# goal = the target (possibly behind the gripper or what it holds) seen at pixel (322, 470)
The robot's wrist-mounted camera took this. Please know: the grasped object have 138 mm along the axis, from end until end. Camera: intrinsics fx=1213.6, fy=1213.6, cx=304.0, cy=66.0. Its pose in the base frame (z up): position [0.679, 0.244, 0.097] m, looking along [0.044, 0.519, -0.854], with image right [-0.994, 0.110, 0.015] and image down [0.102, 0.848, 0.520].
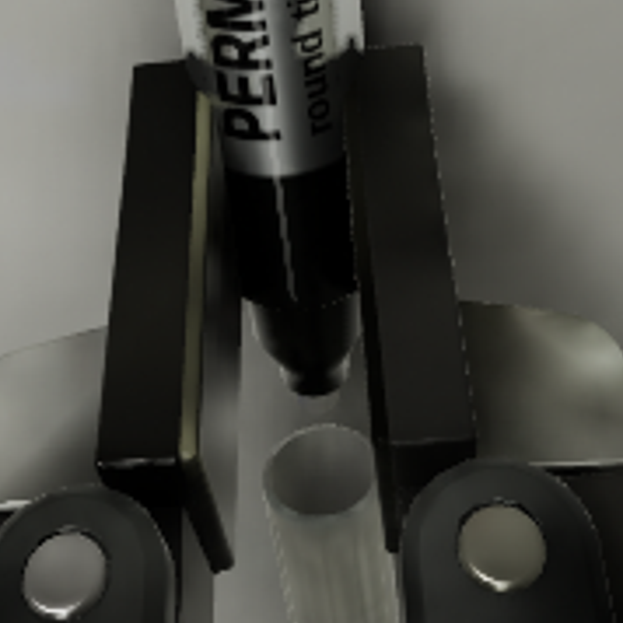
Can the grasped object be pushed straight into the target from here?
Yes. It's lined up and straight, so slide it straight in.
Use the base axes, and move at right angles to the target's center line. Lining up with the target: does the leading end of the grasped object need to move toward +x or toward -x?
+x
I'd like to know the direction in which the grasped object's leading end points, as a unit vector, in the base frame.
[0.01, 1.00, 0.00]
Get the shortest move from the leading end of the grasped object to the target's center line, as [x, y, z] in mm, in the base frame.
[0.7, 0.0, -0.3]
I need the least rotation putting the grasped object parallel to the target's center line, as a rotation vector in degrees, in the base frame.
[0, 0, 1]
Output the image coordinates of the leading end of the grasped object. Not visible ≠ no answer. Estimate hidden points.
(320, 414)
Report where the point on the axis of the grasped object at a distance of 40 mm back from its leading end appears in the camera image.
(279, 91)
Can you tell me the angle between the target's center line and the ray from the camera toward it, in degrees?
40.5 degrees
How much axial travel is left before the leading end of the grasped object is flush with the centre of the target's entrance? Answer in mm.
9.0 mm
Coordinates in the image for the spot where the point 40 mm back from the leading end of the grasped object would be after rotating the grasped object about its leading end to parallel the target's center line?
(273, 92)
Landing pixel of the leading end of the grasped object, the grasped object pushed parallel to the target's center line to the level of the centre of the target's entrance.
(329, 472)
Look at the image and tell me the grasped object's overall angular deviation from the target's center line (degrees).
0.8 degrees
